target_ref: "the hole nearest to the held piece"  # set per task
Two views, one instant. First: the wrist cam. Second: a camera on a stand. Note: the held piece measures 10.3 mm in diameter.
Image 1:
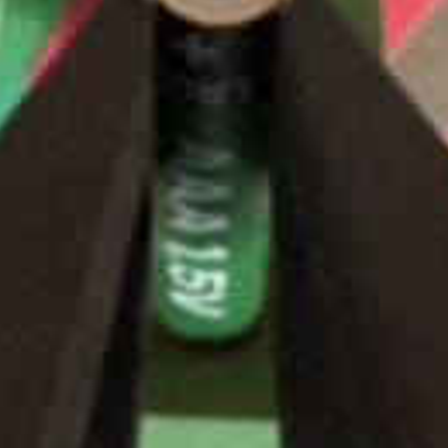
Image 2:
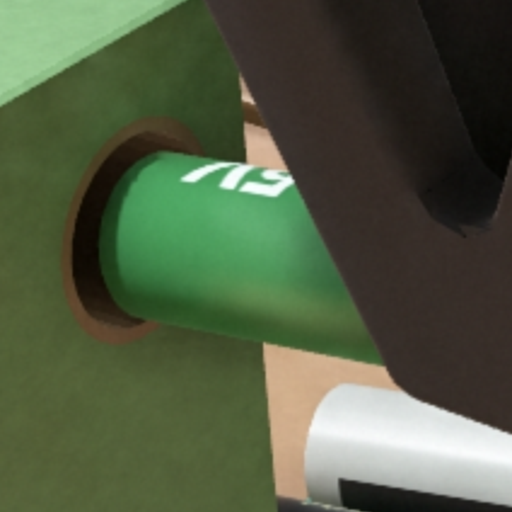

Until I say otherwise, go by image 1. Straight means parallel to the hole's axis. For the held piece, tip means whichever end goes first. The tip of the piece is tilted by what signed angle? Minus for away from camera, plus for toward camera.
-5°

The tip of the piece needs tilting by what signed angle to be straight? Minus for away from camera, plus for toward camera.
+5°
